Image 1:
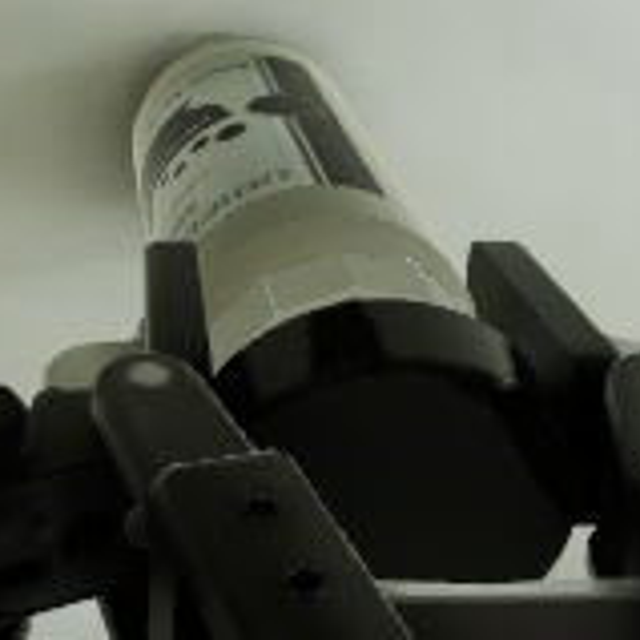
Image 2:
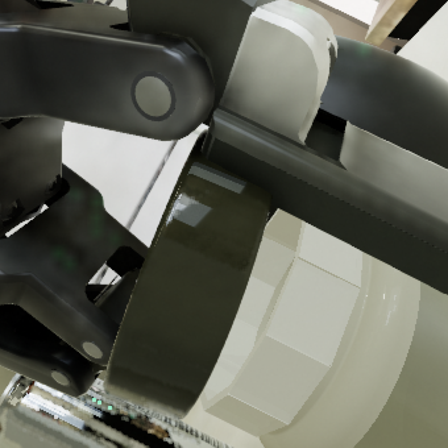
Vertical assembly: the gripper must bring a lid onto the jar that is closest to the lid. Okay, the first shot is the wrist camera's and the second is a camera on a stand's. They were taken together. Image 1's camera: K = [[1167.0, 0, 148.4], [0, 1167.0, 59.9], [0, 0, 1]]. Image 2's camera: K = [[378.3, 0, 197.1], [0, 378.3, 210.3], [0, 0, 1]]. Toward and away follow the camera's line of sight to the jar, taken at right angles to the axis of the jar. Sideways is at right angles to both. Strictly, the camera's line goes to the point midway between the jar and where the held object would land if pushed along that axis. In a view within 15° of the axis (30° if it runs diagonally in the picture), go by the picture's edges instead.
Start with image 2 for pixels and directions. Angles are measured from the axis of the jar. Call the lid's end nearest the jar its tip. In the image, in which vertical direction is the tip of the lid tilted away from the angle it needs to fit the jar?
Up

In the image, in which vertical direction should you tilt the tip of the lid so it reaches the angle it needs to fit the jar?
Down

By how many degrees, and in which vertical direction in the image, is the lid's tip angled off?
5.7° up
